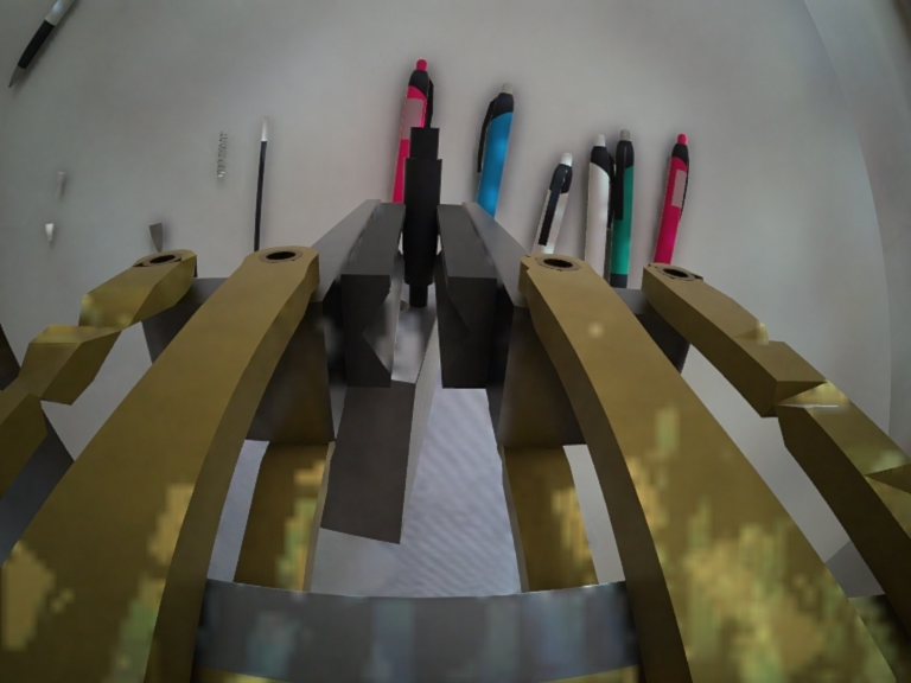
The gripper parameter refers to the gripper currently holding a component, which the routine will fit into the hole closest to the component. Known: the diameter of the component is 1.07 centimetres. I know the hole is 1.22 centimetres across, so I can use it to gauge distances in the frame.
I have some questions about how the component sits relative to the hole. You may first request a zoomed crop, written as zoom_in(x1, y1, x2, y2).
zoom_in(310, 130, 510, 330)
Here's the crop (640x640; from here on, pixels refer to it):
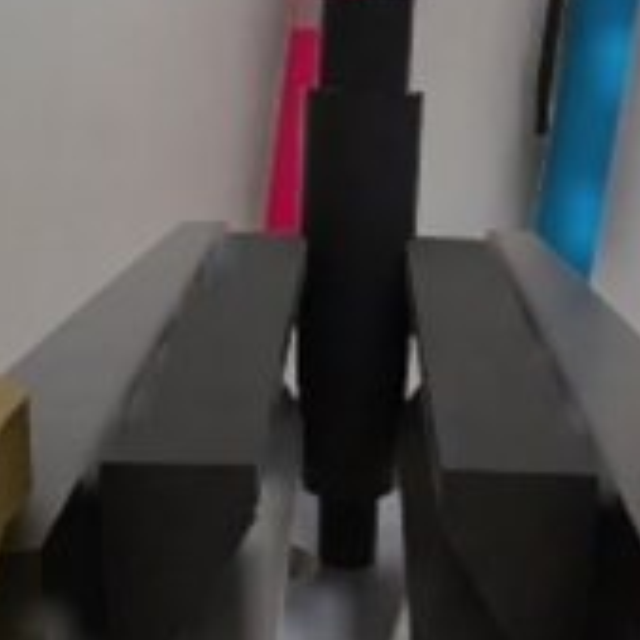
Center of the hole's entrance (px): (254, 558)
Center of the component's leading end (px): (347, 558)
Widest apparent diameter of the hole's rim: 125 px
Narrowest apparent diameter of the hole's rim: 47 px
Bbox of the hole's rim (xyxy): [192, 535, 316, 583]
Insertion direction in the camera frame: [-0.14, 0.89, 0.43]
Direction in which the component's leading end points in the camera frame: [-0.06, 0.89, 0.44]
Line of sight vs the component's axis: 68°
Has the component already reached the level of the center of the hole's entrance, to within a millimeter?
Yes
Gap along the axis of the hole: 0.8 mm
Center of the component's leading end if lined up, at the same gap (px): (255, 550)
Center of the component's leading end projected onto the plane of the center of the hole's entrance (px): (346, 566)
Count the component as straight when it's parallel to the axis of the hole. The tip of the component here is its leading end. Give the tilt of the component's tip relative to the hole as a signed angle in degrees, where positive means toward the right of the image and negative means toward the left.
+5°
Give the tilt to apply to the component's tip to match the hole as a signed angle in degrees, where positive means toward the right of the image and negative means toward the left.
-5°
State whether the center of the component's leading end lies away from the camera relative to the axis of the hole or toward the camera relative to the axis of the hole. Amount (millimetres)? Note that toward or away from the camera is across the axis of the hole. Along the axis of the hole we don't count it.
Away, 0.4 mm
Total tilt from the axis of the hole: 5°
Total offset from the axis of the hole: 9.0 mm
